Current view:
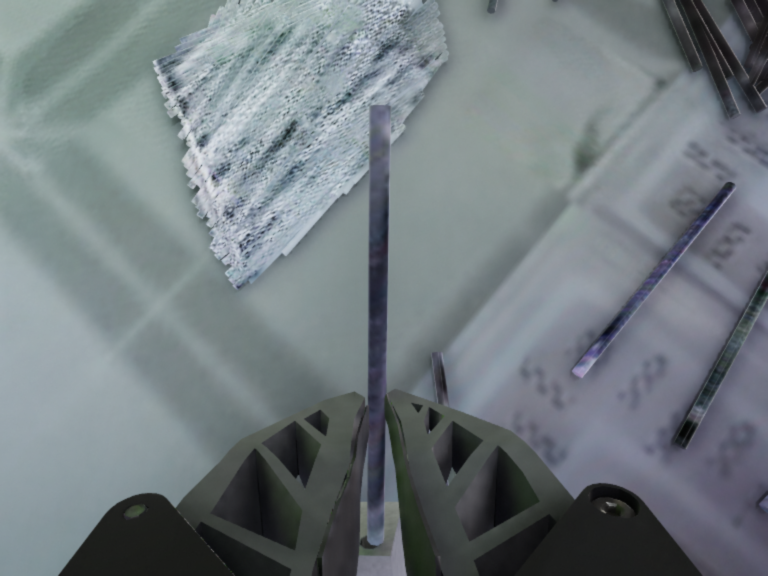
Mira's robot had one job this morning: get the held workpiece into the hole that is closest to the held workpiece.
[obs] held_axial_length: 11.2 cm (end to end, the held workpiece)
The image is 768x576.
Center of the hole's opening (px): (371, 541)
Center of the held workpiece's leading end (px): (375, 539)
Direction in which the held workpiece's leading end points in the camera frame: [-0.01, 0.96, 0.28]
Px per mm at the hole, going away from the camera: 2.3
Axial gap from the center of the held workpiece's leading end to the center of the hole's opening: 3 mm
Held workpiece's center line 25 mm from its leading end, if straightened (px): (366, 453)
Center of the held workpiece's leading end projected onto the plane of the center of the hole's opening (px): (376, 547)
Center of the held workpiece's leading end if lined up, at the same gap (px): (370, 533)
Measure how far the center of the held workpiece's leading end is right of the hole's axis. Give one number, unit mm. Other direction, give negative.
1
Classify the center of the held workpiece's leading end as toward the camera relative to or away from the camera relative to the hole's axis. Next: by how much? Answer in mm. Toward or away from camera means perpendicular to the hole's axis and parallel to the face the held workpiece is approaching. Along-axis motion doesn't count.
3 mm toward
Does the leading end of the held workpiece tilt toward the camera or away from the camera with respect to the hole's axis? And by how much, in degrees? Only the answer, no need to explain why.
9° away
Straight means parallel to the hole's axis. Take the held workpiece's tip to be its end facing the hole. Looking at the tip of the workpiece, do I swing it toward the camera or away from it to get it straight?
Toward
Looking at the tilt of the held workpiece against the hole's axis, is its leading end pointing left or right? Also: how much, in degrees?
6° left
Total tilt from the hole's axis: 11°
